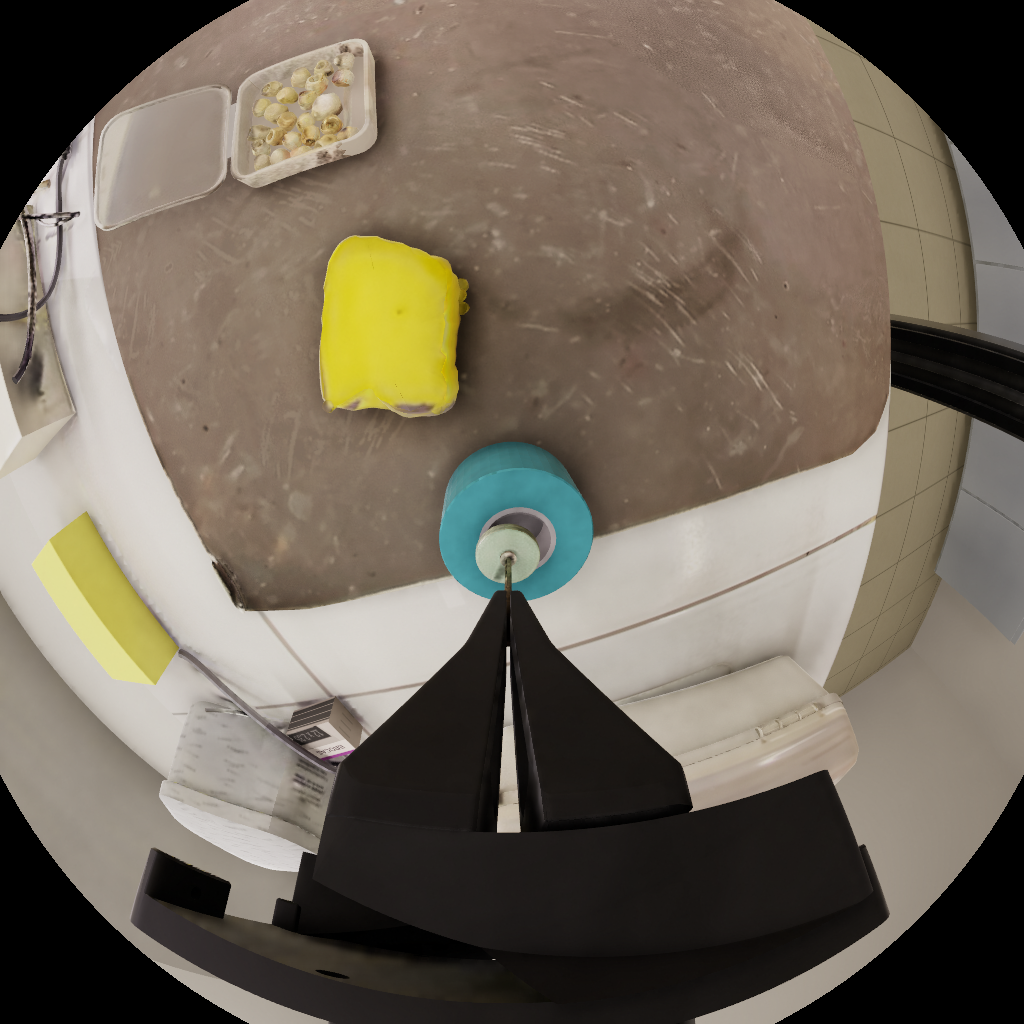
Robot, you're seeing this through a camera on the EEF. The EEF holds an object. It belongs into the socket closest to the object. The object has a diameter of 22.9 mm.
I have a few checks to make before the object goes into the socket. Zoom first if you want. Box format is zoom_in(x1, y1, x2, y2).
zoom_in(430, 470, 600, 640)
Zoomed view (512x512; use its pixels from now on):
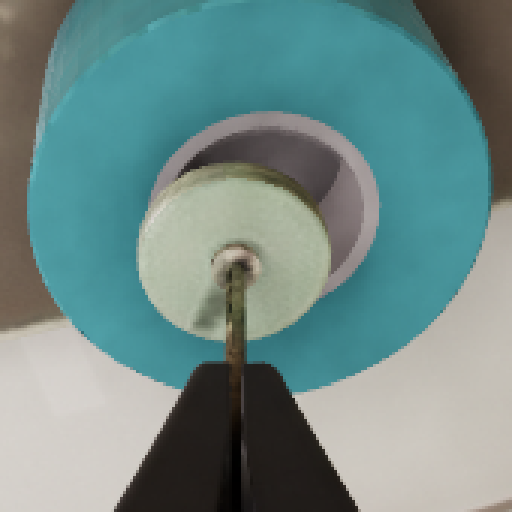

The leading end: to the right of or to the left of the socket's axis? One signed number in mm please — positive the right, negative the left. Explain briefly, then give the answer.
Leading end at [233, 243], socket at [264, 218]
Gap along the axis ≈ 5.4 mm
Pushed straight in, it lands at [229, 220]
Its miss has a component of 34.8 px to the left
Scale that way ≈ 8.04 px/mm
Offset = 34.8 / 8.04 = 4.3 mm
=> -4.3

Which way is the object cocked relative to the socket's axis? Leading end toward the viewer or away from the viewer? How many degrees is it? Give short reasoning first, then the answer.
Leading end at [233, 243]
20 mm back along its center line: [242, 340]
If it were straight, that would be at [247, 343]
The difference has a component of 4.2 px toward the viewer
At about 7.48 px/mm, that's 4.2 / 7.48 = 0.6 mm
Its rear end leans asin(0.6 / 20) = 2° that way, so its leading end points away from the viewer
=> 2° away
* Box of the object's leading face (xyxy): [138, 159, 327, 321]
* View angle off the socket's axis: 32°
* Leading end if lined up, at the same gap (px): [269, 241]
